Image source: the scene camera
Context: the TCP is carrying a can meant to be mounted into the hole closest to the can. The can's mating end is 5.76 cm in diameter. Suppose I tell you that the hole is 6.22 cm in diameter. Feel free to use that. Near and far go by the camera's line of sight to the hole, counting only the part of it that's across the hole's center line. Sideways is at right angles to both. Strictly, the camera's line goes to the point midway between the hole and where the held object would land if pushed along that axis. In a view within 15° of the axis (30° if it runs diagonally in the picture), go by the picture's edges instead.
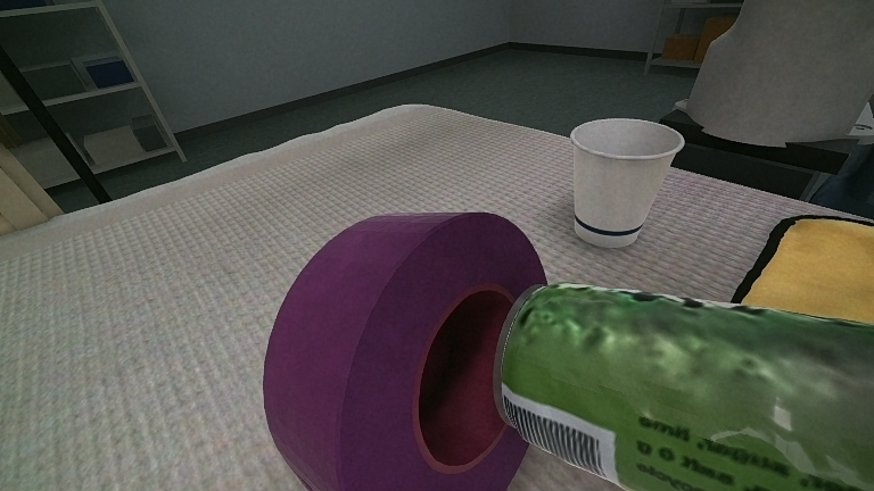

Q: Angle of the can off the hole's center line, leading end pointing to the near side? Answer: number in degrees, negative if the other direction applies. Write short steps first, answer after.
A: Leading end at [531, 353]
50 mm back along its center line: [696, 402]
If it were straight, that would be at [696, 399]
The difference has a component of 0.6 px to the far side
At about 0.56 px/mm, that's 0.6 / 0.56 = 1.1 mm
Its back end leans asin(1.1 / 50) = 1° that way, so its leading end points to the near side
Answer: +1
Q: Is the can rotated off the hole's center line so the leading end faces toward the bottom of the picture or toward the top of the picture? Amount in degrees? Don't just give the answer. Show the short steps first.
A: Leading end at [531, 353]
50 mm back along its center line: [696, 402]
If it were straight, that would be at [696, 399]
The difference has a component of 2.1 px toward the bottom of the picture
At about 3.73 px/mm, that's 2.1 / 3.73 = 0.6 mm
Its back end leans asin(0.6 / 50) = 1° that way, so its leading end points toward the top of the picture
Answer: up, 1°
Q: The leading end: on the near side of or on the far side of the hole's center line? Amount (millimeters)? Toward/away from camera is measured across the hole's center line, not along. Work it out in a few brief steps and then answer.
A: Leading end at [531, 353], hole at [480, 375]
Gap along the axis ≈ 12.4 mm
Pushed straight in, it lands at [503, 345]
Its miss has a component of 14.9 px to the far side
Scale that way ≈ 1.43 px/mm
Offset = 14.9 / 1.43 = 10.4 mm
Answer: far side, 10.4 mm
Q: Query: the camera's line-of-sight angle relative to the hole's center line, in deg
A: 57°
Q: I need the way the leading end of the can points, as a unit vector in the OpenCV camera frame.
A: [-0.74, -0.07, 0.67]
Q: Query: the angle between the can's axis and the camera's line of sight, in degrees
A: 65°
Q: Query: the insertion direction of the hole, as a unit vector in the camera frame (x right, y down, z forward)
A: [-0.73, -0.05, 0.68]
